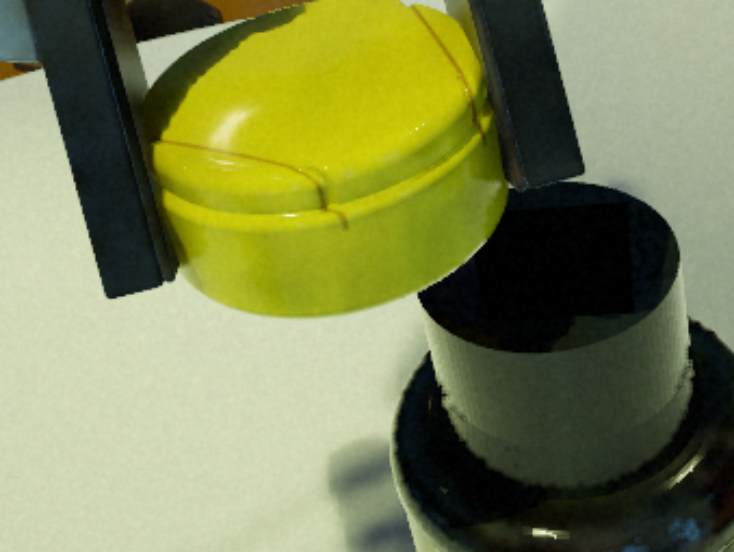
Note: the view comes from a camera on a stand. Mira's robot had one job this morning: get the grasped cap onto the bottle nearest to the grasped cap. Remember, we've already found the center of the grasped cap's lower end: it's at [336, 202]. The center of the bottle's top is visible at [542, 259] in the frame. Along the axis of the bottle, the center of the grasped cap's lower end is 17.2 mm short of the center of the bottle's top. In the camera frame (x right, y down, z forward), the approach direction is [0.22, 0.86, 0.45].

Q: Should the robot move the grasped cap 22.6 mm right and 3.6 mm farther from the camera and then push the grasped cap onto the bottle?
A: Yes. It's already straight, so go ahead.
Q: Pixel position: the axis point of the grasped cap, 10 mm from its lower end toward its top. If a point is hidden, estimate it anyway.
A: [319, 130]
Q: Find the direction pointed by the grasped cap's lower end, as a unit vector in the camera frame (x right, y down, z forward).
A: [0.20, 0.87, 0.46]
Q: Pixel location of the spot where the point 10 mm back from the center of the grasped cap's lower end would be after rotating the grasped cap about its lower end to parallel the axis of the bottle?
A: [317, 131]
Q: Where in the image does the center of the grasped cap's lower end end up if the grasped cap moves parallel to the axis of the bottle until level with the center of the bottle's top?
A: [366, 315]
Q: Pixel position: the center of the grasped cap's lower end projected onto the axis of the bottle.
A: [522, 145]
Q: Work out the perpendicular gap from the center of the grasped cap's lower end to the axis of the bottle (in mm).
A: 22.8
